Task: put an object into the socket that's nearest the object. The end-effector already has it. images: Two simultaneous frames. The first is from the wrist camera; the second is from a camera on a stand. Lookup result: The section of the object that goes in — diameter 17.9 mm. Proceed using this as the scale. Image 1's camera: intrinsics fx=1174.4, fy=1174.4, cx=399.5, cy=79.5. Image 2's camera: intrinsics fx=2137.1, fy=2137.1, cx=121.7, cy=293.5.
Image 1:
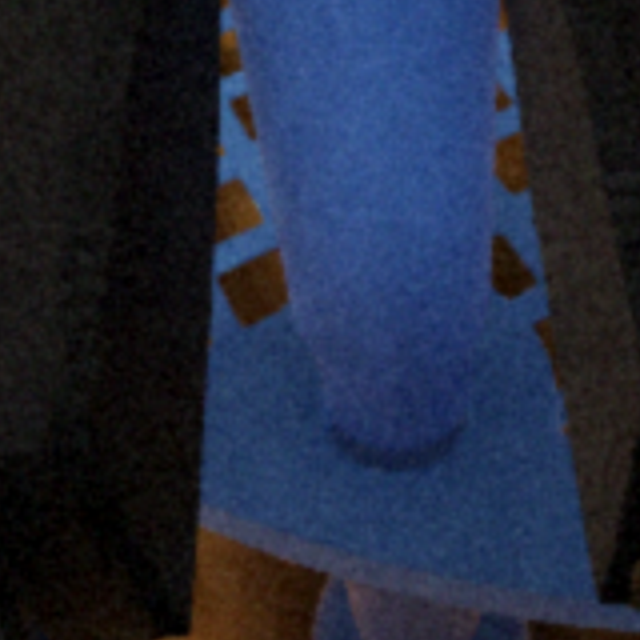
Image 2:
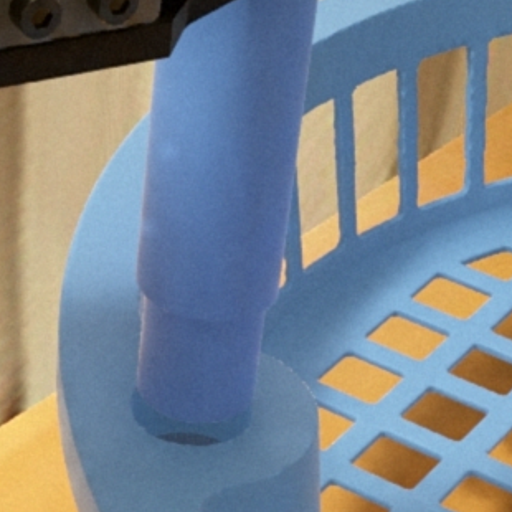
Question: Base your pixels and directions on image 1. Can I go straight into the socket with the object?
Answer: Yes. It's lined up and straight, so guide it straight in.

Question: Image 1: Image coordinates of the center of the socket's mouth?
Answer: (396, 396)

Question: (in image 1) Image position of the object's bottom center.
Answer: (397, 383)

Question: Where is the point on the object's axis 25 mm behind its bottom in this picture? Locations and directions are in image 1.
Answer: (388, 268)

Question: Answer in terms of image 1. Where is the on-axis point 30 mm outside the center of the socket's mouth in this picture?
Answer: (382, 265)

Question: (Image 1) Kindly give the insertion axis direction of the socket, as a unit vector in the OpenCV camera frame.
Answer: [0.04, 0.65, 0.76]

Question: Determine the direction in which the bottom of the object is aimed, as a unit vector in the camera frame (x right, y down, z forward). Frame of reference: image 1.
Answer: [0.04, 0.67, 0.74]

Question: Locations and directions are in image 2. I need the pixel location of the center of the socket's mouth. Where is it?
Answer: (191, 407)

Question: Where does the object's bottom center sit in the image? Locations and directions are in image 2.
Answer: (195, 391)

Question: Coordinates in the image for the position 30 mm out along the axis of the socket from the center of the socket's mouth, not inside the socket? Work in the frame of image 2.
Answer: (205, 241)

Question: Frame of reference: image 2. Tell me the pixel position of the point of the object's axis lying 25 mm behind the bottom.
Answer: (210, 252)

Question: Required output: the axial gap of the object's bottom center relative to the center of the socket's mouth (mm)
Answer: 3.1

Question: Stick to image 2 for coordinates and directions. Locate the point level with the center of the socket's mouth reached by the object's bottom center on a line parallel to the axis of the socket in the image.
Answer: (193, 408)

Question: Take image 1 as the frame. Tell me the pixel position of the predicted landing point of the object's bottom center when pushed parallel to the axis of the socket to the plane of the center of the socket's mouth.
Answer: (398, 395)

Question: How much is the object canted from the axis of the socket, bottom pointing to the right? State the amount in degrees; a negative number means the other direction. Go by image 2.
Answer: -1
